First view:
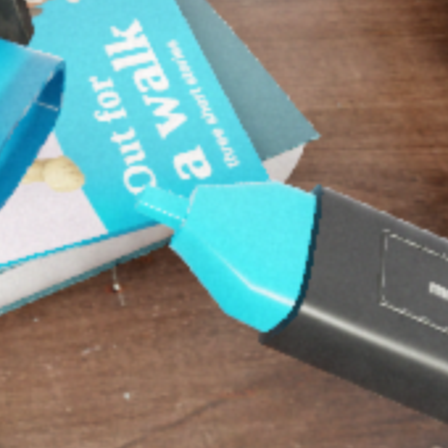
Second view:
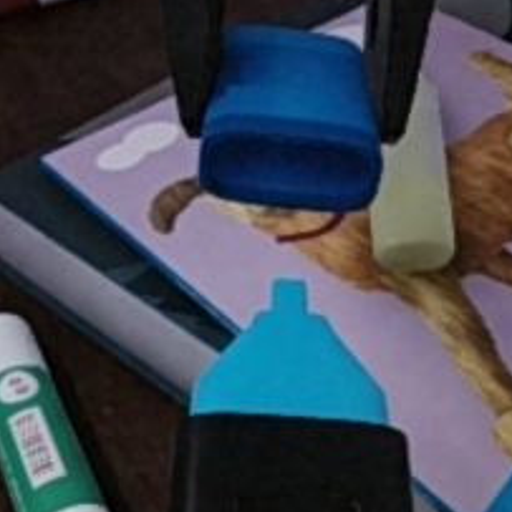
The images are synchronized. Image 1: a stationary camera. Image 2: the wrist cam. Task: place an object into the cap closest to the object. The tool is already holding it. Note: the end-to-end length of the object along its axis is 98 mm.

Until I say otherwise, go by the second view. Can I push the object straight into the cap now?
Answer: Not yet. Tilt the object's rear end 6° toward the viewer, pivoting on its leading end. Move the object 4.4 mm toward the viewer. Then slide it straight in.
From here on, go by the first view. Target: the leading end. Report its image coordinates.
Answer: (135, 194)
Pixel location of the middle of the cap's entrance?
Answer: (30, 136)
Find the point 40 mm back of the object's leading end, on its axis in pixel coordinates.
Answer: (379, 300)
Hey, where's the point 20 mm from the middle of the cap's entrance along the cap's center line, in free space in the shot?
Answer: (156, 182)
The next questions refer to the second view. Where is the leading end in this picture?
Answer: (289, 279)
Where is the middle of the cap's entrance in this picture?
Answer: (290, 173)
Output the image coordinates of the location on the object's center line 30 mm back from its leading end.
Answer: (289, 483)
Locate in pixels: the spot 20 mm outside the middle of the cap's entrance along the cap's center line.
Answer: (289, 268)
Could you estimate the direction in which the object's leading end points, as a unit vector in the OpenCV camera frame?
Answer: [-0.03, -0.72, 0.69]
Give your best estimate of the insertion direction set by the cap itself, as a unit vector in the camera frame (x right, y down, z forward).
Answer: [-0.02, -0.65, 0.76]
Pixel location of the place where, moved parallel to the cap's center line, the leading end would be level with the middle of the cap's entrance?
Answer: (289, 197)
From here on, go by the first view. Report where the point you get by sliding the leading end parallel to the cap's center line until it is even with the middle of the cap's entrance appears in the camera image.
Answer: (31, 155)
